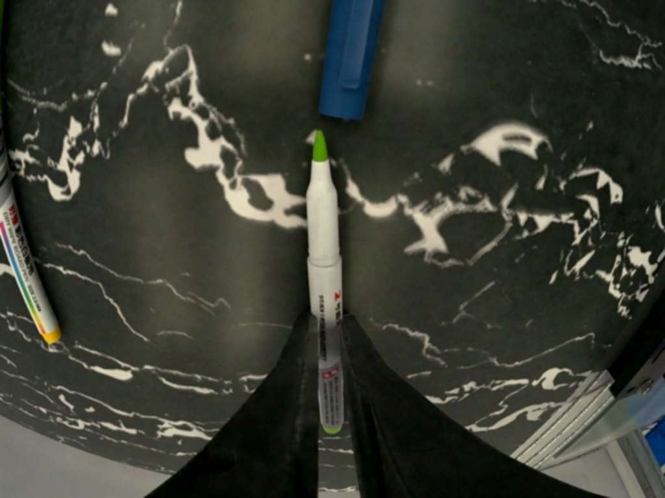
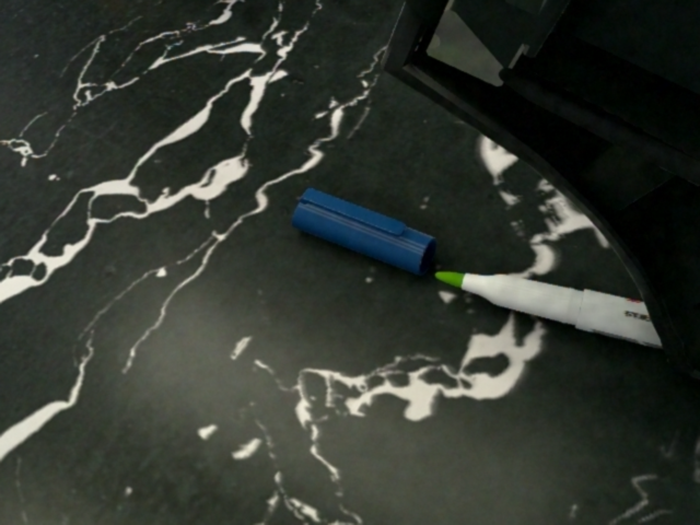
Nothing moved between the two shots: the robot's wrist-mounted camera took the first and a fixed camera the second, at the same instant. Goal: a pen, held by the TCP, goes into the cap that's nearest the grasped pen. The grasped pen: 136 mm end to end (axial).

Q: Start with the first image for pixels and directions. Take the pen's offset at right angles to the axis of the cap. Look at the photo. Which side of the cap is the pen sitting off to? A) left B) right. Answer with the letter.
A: A
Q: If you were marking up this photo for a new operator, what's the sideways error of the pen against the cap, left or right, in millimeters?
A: Left, 5 mm
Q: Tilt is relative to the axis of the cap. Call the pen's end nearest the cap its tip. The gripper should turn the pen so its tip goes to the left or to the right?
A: So the tip goes to the right.
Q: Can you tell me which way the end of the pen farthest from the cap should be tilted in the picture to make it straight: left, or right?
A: Left
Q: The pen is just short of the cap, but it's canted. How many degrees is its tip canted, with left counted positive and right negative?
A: +10°
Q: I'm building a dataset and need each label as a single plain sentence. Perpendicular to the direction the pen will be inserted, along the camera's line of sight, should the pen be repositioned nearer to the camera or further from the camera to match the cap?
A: It should be repositioned further from the camera.
